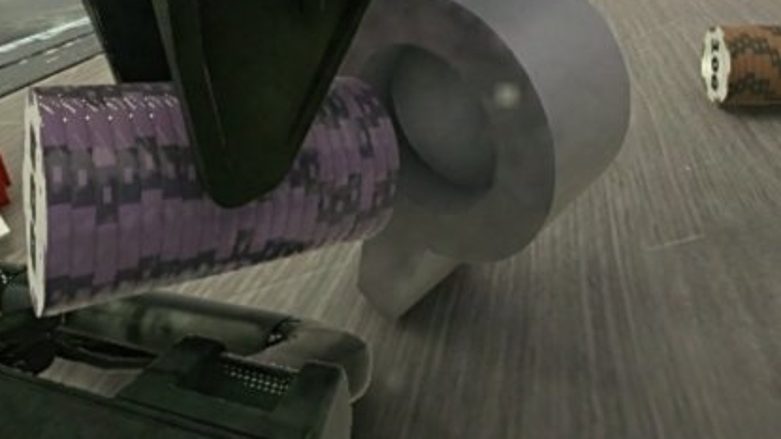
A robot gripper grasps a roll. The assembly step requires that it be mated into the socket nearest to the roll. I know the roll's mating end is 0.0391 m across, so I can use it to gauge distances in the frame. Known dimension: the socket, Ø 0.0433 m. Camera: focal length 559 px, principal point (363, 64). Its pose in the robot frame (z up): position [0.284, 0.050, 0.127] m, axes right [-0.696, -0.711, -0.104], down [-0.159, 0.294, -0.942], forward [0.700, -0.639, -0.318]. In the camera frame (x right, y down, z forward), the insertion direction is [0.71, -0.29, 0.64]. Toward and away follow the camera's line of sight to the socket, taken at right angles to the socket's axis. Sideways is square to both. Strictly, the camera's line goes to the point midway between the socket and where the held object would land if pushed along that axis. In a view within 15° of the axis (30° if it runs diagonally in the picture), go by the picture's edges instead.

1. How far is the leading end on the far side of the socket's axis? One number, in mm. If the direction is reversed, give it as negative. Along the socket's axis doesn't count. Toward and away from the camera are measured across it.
13.6
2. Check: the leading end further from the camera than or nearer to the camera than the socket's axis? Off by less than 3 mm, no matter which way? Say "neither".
Further
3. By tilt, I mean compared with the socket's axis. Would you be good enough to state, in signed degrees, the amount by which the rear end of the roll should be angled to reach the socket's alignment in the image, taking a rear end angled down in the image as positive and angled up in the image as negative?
+17.4°
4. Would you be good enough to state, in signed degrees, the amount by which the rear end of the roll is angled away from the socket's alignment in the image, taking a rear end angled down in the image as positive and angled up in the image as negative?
-17.4°
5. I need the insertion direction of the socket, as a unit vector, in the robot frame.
[0.00, -1.00, 0.00]
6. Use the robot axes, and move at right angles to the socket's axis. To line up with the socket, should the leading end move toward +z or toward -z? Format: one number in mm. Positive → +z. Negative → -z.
5.7
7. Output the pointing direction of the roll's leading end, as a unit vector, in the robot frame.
[-0.15, -0.95, -0.26]
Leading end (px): (349, 157)
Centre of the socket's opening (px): (418, 130)
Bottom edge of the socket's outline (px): (464, 212)
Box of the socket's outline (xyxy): [355, 42, 496, 214]
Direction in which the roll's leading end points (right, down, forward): [0.81, -0.01, 0.58]
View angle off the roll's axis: 56.4°
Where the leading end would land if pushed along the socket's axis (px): (382, 138)
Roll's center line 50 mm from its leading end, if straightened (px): (154, 264)
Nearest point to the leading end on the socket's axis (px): (384, 150)
